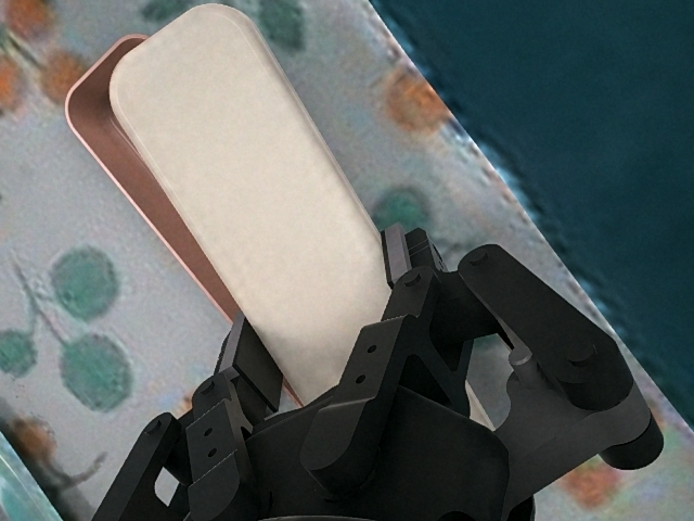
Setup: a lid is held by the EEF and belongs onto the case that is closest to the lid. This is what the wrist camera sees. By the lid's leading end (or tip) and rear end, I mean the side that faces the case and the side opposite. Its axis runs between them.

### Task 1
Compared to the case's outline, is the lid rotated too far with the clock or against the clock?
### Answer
with
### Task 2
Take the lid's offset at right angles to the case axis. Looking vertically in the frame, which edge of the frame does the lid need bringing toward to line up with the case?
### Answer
The top edge
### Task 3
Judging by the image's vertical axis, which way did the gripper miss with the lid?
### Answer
Down
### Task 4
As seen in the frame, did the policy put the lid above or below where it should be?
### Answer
Below
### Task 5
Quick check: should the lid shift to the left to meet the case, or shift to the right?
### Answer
It should shift to the left.
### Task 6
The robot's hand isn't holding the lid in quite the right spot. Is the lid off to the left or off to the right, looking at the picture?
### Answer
It's off to the right.
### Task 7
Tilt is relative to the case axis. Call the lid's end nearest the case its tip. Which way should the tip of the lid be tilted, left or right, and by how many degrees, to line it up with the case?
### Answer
Right, 4 degrees
